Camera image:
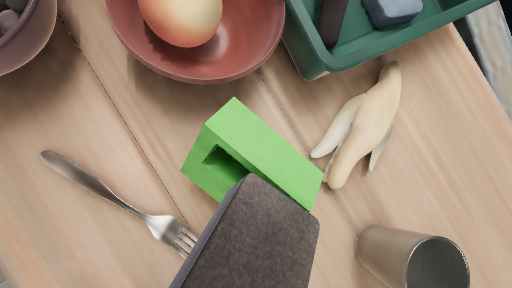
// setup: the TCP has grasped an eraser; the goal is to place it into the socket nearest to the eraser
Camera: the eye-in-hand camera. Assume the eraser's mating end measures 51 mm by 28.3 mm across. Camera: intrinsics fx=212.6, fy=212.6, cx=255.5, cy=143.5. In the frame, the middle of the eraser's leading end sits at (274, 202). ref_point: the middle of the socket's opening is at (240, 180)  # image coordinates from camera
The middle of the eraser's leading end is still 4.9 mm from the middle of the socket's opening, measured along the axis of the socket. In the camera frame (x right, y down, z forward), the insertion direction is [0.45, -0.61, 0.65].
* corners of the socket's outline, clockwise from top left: (215, 142), (285, 200), (260, 211), (201, 163)
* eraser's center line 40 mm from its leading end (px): (246, 271)
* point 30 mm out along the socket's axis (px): (213, 219)
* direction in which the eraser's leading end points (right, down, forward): [0.39, -0.64, 0.66]
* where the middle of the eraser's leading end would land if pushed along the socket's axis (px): (277, 195)
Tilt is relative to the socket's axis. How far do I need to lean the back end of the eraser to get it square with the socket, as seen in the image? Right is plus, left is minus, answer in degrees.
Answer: -4°
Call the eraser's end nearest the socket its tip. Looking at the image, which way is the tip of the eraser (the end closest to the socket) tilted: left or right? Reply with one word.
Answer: left
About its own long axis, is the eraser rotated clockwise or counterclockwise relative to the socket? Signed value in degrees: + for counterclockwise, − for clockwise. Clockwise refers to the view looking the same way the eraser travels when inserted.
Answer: 0
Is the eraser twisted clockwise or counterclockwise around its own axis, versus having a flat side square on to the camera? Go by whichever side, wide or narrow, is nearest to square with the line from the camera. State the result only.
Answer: clockwise
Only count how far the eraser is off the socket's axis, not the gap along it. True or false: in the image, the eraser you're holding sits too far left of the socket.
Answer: False
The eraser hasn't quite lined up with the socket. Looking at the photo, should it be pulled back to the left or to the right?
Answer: It should be pulled back to the left.
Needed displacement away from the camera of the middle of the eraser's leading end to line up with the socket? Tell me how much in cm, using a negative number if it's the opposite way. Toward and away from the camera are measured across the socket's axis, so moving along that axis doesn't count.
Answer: 0.8
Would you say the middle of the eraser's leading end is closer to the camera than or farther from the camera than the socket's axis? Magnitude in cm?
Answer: closer, 0.8 cm
